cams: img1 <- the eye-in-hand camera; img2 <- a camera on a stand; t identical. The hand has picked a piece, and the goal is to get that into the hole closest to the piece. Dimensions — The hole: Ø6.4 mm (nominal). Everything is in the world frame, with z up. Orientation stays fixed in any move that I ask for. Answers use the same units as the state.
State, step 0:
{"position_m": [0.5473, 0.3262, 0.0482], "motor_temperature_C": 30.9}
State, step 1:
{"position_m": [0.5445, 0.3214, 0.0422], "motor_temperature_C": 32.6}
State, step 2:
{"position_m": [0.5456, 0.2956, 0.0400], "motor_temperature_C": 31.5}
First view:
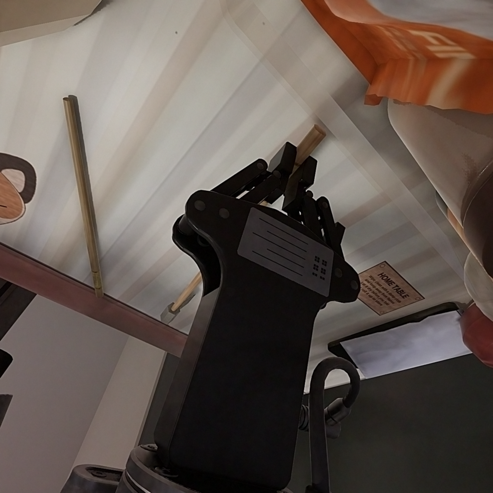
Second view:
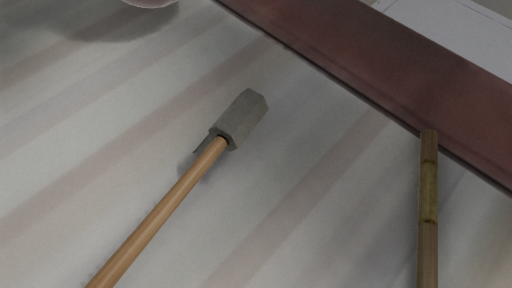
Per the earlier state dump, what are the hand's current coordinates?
[0.5456, 0.2956, 0.0400]
